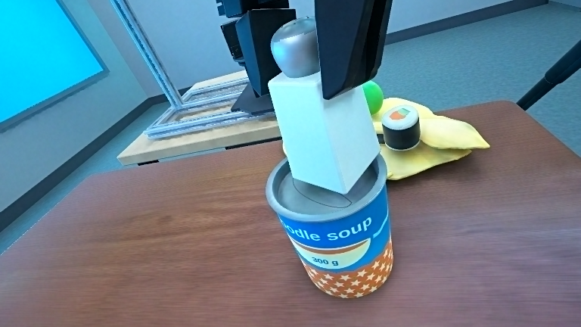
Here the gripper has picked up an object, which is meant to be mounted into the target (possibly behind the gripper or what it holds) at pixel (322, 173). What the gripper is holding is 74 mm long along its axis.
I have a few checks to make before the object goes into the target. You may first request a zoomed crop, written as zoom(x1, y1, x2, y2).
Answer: zoom(160, 10, 470, 320)
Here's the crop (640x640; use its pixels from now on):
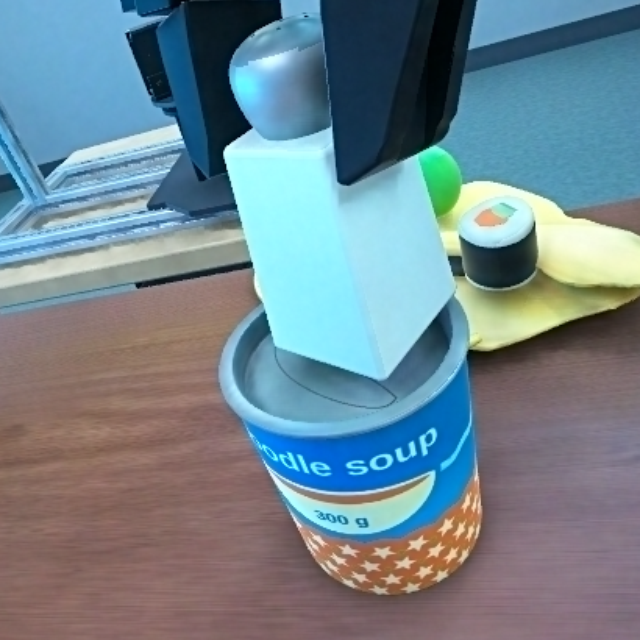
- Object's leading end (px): [364, 320]
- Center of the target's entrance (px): [336, 337]
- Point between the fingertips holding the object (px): [316, 179]
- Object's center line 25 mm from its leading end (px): [342, 239]
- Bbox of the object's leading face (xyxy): [274, 270, 459, 385]
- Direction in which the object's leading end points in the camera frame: [0.31, 0.77, 0.56]
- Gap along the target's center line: 2.3 mm
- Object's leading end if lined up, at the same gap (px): [334, 331]
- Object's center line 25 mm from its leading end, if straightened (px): [344, 238]
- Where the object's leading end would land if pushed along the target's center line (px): [366, 326]
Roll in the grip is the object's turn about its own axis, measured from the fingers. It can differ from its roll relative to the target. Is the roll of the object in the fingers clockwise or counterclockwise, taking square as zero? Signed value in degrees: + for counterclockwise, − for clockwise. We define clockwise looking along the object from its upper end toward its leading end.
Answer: 0
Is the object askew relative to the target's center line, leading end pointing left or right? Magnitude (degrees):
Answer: 1° right
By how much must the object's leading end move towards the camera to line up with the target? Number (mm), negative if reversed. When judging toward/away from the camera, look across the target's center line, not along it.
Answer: 1.4
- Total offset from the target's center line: 8.4 mm
